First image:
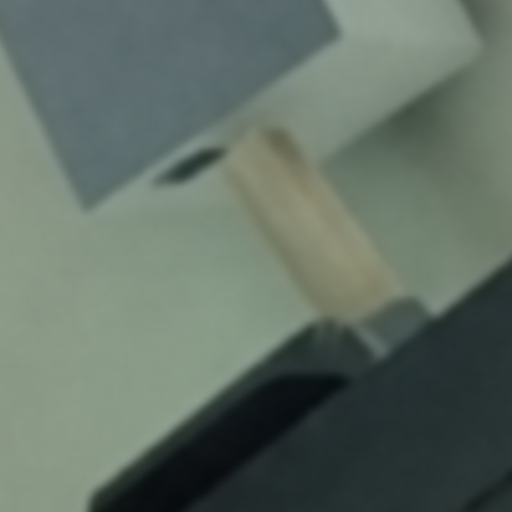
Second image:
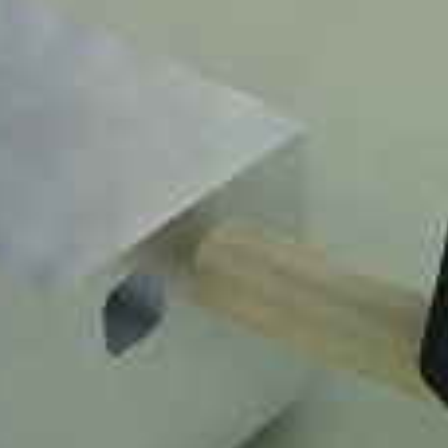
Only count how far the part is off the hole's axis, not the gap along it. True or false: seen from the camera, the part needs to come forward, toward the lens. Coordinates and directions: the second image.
True
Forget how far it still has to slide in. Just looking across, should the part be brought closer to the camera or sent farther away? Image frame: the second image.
closer
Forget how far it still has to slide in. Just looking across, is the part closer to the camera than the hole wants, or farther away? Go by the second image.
farther away
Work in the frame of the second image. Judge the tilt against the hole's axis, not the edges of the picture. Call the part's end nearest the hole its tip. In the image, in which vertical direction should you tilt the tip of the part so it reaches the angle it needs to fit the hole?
Up
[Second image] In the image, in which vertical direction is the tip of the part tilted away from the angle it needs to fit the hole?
Down
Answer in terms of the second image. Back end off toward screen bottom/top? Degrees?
Toward screen top, 4°
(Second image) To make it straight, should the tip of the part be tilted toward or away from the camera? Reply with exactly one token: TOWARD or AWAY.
AWAY
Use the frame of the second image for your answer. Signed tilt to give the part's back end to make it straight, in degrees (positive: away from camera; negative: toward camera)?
-7°
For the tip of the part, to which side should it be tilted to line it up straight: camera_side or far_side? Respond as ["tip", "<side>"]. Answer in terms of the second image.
["tip", "far_side"]
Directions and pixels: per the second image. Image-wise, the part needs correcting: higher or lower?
Lower
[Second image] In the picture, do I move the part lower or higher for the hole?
Move it lower in the picture.
